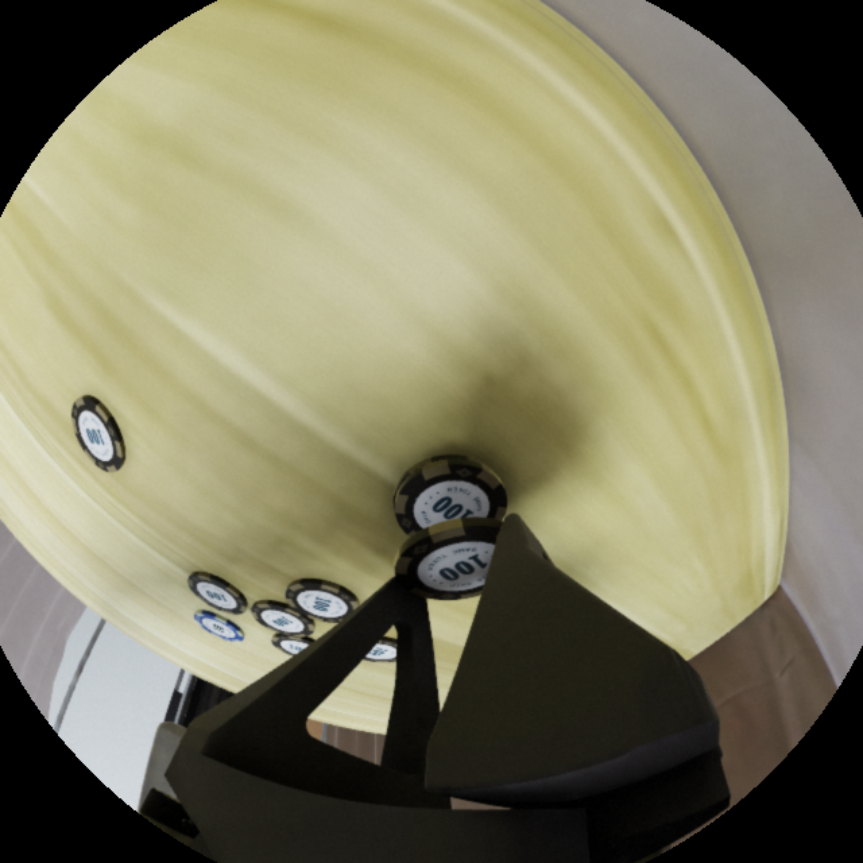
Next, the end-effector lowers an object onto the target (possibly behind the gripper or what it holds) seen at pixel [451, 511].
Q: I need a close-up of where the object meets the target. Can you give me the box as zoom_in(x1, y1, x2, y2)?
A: zoom_in(350, 410, 610, 670)
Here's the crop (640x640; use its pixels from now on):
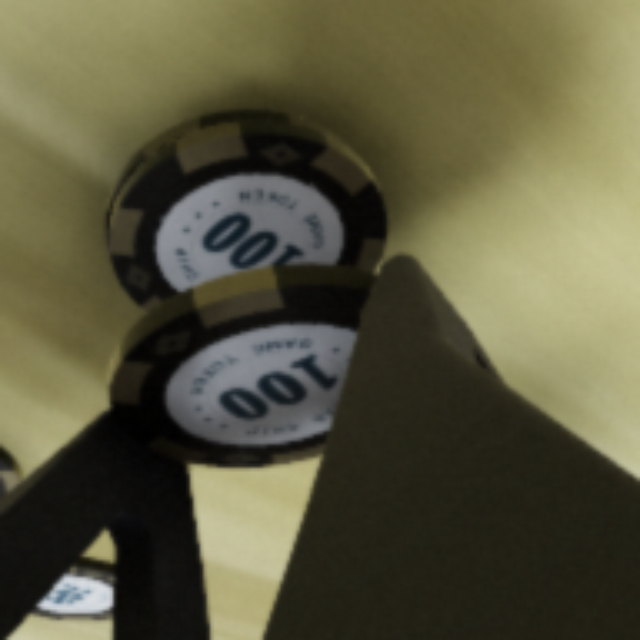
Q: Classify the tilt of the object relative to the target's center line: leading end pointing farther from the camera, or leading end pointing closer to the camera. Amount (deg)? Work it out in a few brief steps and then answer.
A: Leading end at (273, 370)
10 mm back along its center line: (285, 438)
If it were straight, that would be at (282, 435)
The difference has a component of 3.7 px farther from the camera
At about 4.63 px/mm, that's 3.7 / 4.63 = 0.8 mm
Its rear end leans asin(0.8 / 10) = 5° that way, so its leading end points closer to the camera
So: Closer, 5°
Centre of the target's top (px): (250, 248)
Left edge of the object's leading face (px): (112, 393)
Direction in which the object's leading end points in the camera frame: [-0.09, -0.54, 0.83]
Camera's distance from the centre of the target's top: 11.8 cm
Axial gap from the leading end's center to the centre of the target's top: 22.4 mm
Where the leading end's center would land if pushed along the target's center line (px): (256, 250)
